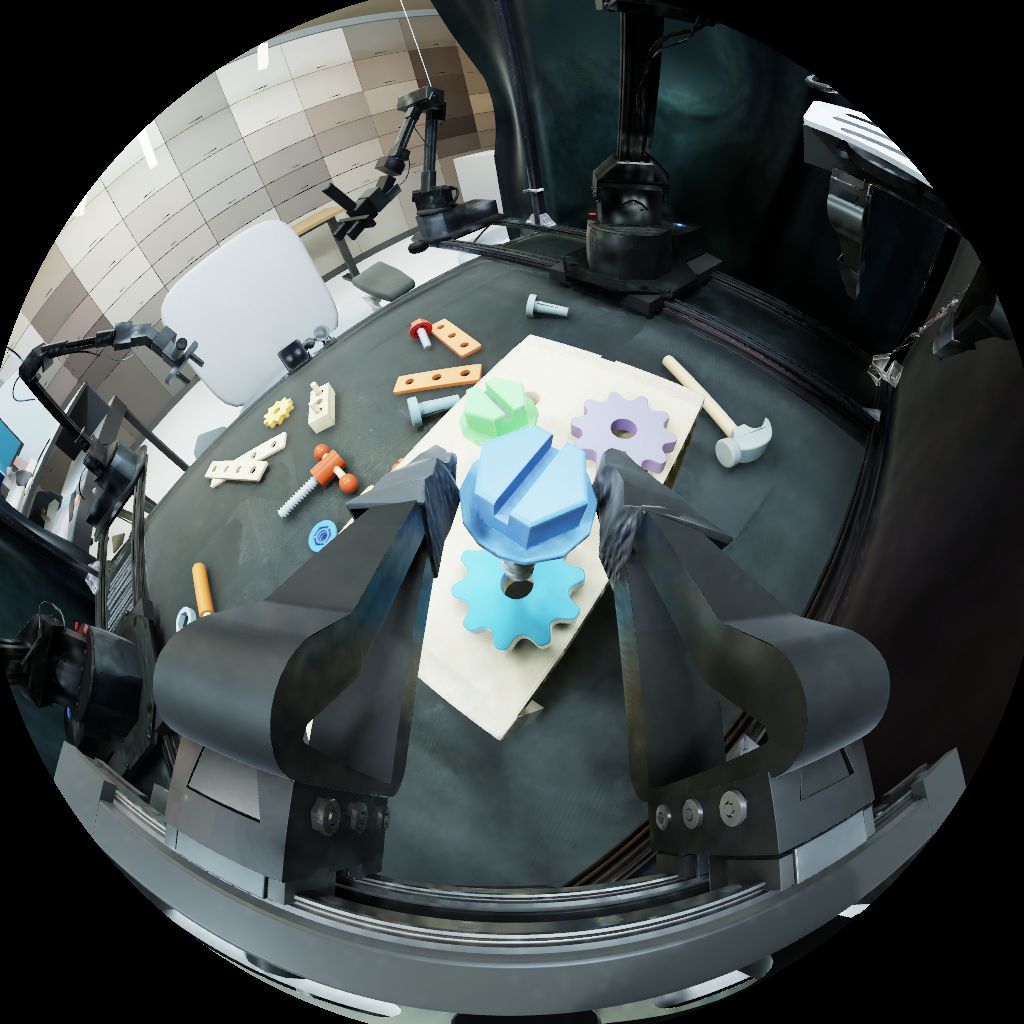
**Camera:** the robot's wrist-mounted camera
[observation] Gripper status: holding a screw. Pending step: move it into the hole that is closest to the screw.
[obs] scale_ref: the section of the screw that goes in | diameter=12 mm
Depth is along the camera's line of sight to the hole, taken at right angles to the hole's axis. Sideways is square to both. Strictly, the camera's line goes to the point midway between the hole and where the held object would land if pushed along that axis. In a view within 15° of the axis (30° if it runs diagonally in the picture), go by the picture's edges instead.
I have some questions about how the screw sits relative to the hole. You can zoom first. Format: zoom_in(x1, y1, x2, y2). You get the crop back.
zoom_in(460, 510, 580, 630)
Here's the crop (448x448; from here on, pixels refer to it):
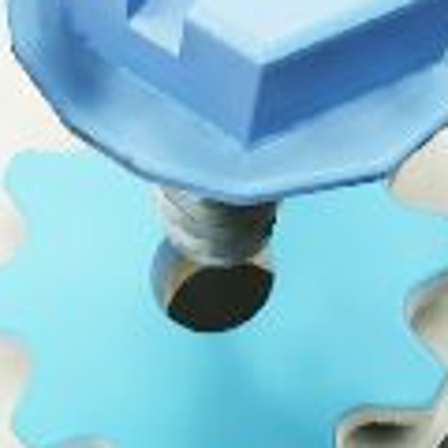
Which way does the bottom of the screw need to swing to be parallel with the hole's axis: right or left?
right
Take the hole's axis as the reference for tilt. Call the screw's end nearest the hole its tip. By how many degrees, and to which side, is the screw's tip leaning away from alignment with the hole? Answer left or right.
10.7 degrees, left
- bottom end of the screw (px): (219, 216)
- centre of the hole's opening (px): (212, 272)
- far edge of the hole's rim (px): (189, 219)
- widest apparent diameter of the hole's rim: 125 px
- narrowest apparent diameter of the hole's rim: 117 px
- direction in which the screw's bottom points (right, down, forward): [-0.05, 0.49, 0.87]
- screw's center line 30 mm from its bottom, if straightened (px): (165, 80)
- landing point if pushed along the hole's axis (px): (237, 262)
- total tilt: 11.5 deg
